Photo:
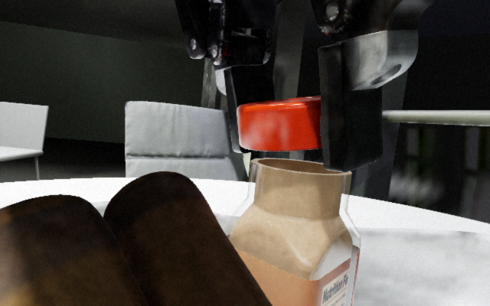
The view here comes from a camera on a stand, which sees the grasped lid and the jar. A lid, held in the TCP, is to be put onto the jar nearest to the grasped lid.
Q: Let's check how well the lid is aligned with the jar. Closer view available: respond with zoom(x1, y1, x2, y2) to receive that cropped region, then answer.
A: zoom(200, 30, 380, 210)
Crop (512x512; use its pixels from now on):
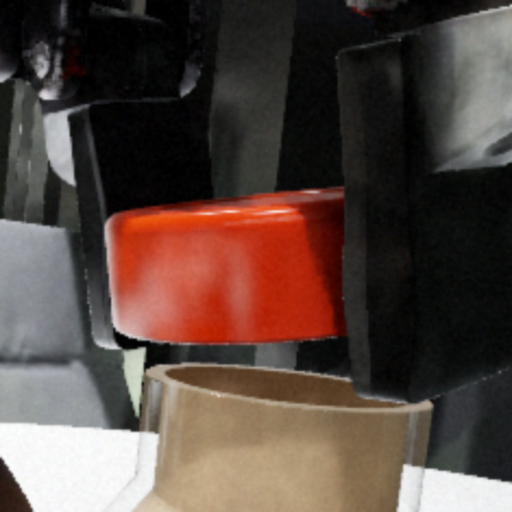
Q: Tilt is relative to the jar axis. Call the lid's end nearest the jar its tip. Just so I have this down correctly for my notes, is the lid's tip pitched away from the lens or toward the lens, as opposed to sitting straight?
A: Away
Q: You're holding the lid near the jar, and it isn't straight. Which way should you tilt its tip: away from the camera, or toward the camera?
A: toward
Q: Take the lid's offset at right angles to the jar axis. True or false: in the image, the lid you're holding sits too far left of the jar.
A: True
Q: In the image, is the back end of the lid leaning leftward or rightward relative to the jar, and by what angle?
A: Leftward, 9.9°
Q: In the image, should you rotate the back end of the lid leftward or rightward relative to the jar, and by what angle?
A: Rightward, 9.9°
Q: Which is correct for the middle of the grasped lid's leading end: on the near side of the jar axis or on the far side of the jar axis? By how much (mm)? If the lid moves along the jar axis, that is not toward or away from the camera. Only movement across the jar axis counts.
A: Unclear from this view: somewhere between 2.0 mm to the near side and 8.0 mm to the far side. A closer look or another angle would help.
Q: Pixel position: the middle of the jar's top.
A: (284, 383)
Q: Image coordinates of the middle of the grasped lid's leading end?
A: (275, 311)
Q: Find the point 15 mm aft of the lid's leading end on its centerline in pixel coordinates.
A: (268, 200)
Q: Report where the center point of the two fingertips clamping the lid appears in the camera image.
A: (275, 372)
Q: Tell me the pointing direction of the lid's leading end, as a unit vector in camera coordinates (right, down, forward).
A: [0.10, 0.98, 0.19]
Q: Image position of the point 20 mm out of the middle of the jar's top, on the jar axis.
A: (301, 235)
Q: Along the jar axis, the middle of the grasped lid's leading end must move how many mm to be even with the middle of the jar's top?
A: 9.6 mm
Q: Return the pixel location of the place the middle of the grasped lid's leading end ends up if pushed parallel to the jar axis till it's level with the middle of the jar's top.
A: (267, 380)
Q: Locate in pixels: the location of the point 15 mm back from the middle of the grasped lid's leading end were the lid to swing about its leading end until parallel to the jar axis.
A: (288, 200)
